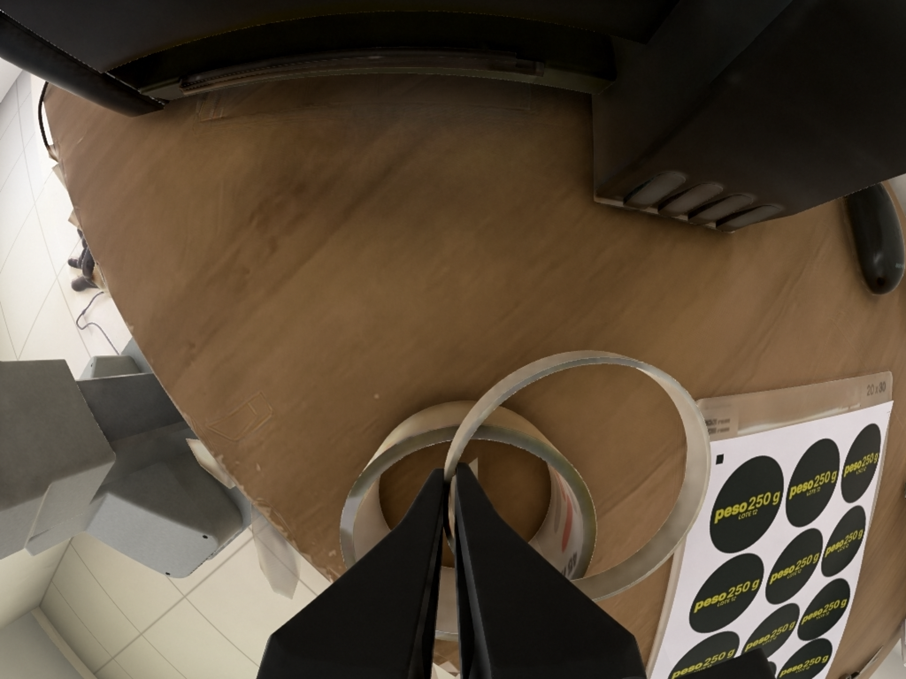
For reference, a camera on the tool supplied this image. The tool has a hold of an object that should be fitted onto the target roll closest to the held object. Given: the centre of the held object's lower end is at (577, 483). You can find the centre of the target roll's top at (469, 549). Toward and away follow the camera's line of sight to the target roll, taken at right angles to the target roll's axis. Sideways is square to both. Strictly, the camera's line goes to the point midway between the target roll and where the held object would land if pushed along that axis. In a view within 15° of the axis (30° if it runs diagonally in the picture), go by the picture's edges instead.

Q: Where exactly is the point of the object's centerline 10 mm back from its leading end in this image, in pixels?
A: (587, 498)
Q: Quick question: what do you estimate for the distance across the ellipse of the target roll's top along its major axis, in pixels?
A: 258 px
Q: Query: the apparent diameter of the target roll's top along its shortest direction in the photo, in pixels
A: 218 px
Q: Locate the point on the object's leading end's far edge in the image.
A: (604, 574)
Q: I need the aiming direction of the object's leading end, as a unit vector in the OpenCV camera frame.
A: [0.01, -0.09, 1.00]
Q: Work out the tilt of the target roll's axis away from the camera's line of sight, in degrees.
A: 30.1°
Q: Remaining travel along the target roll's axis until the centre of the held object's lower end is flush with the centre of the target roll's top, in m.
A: 0.006 m
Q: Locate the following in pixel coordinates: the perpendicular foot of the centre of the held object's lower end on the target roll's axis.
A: (470, 558)
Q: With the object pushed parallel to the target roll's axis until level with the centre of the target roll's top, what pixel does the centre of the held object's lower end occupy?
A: (573, 478)
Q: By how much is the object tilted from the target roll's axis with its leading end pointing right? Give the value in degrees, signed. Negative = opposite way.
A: +2.5
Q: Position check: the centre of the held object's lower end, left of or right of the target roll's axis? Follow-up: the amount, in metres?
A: right, 0.041 m
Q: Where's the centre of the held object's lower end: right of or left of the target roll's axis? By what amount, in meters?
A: right, 0.041 m
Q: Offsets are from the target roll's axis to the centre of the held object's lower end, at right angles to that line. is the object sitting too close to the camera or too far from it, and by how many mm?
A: too close to the camera, 11 mm
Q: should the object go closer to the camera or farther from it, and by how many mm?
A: farther from the camera, 11 mm
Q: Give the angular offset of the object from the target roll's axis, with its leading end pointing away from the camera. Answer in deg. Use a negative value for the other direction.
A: -5.0
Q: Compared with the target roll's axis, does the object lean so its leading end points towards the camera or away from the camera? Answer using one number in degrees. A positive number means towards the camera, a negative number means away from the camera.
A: +5.0
